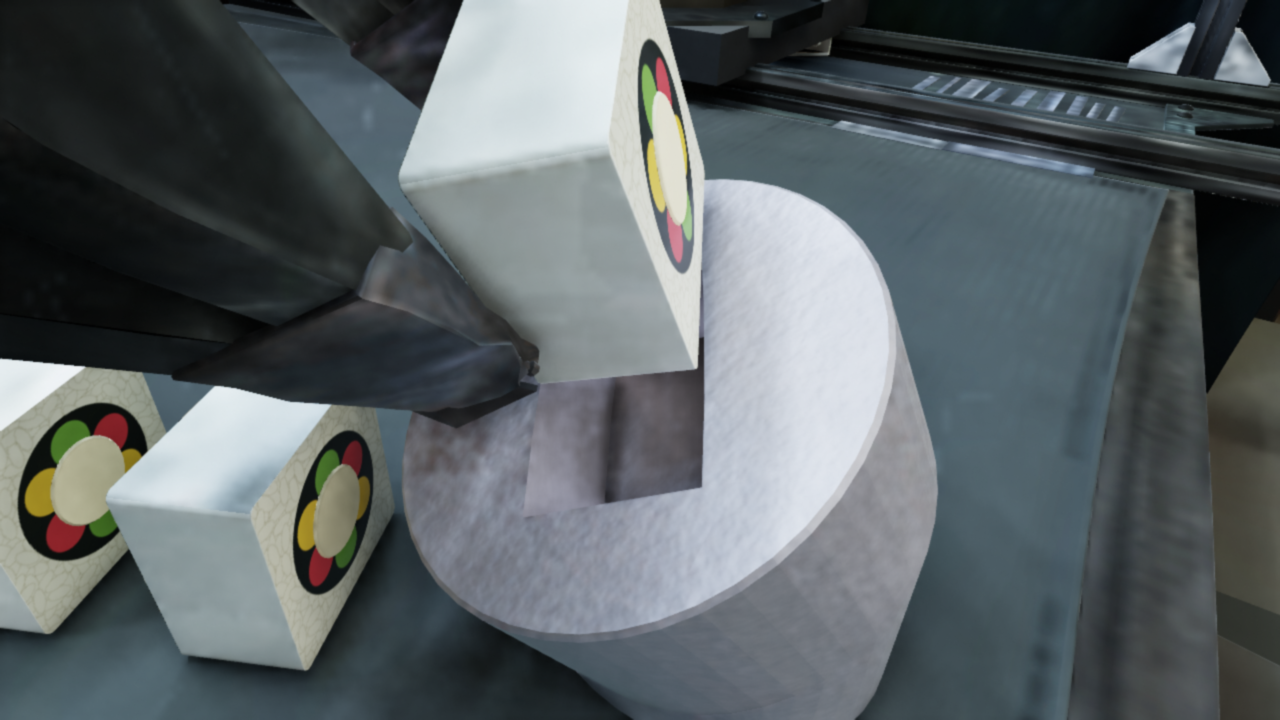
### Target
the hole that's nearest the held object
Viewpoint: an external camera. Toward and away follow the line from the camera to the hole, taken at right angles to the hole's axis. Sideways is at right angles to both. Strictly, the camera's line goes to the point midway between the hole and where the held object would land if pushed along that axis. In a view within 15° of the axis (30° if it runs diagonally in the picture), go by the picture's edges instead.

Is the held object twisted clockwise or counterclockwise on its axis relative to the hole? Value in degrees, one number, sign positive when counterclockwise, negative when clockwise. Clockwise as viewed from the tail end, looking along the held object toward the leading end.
-2.4

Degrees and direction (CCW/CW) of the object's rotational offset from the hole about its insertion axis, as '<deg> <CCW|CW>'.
2.4 CW

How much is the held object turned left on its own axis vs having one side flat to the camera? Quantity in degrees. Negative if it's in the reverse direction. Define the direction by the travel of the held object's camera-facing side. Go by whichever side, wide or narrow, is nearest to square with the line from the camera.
22.1

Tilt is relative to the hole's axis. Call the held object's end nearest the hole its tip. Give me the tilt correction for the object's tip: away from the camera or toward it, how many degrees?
Toward the camera, 6.3°

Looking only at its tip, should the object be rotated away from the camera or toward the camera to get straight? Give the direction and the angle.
Toward the camera, 6.3°

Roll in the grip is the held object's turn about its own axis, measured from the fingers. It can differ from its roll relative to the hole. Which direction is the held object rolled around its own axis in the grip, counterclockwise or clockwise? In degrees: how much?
clockwise, 0.7 deg

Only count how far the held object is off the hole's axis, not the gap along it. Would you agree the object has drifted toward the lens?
No

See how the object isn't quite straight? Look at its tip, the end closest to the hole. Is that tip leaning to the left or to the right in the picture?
Left

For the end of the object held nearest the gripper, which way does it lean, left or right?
right
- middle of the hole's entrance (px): (618, 367)
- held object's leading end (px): (629, 270)
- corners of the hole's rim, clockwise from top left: (556, 282), (703, 238), (705, 486), (519, 517)
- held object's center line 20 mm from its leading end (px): (583, 165)
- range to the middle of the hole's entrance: 10.5 cm
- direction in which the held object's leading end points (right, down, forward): [0.27, 0.56, 0.78]
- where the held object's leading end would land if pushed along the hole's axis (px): (643, 291)
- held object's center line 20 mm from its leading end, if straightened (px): (561, 168)
